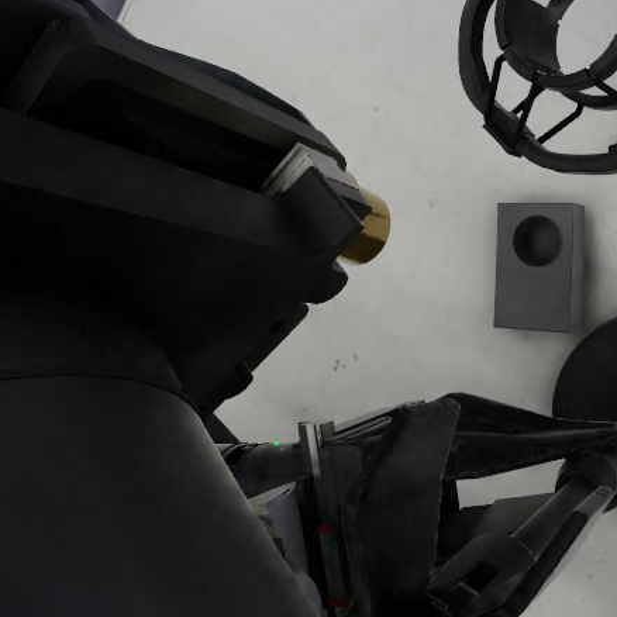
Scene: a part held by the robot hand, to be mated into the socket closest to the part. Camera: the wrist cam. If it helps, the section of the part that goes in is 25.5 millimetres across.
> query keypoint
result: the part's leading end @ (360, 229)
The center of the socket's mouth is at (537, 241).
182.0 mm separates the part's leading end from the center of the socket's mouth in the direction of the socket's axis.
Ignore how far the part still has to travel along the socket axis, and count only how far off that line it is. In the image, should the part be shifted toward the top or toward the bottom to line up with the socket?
Toward the bottom
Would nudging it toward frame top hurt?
Yes
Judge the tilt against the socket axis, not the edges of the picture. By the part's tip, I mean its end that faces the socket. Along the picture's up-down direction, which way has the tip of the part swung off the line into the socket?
Downward
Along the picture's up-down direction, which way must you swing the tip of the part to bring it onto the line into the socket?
Upward
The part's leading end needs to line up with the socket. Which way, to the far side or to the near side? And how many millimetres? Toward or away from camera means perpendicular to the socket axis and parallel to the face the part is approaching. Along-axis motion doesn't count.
near side, 1.4 mm
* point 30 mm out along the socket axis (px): (519, 240)
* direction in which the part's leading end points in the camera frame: [0.61, 0.25, 0.75]
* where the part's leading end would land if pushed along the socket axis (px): (534, 238)
